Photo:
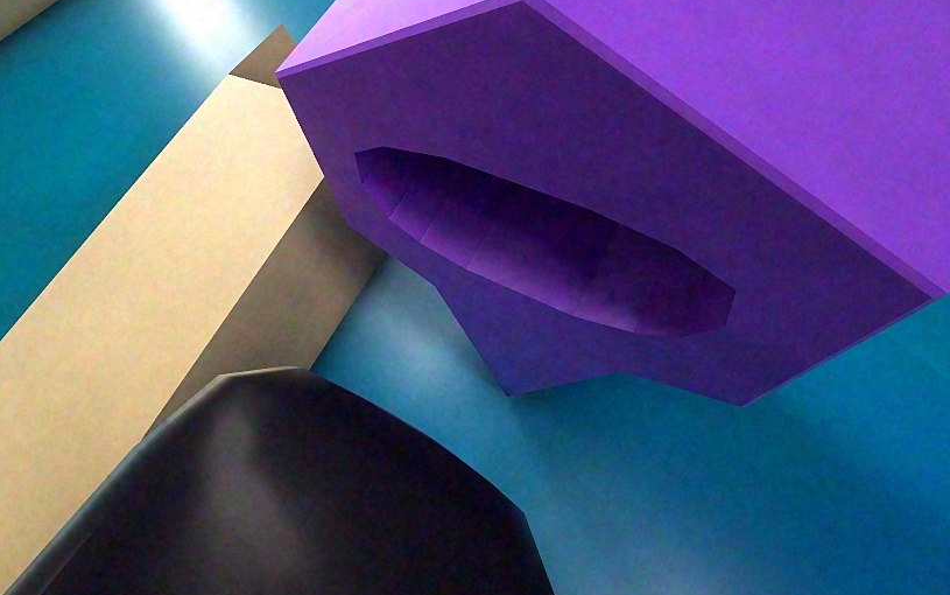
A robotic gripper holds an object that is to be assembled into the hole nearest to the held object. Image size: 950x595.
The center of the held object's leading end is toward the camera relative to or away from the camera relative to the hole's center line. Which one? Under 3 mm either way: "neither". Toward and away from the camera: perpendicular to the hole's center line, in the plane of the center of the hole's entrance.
neither
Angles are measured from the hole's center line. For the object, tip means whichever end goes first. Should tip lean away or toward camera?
toward
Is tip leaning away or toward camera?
away
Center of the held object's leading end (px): [403, 435]
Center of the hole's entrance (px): [512, 245]
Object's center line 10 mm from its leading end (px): [360, 505]
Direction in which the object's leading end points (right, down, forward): [0.57, -0.65, 0.51]
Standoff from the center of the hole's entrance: 3.13 cm
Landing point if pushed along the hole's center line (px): [510, 244]
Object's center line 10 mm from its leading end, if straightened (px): [362, 508]
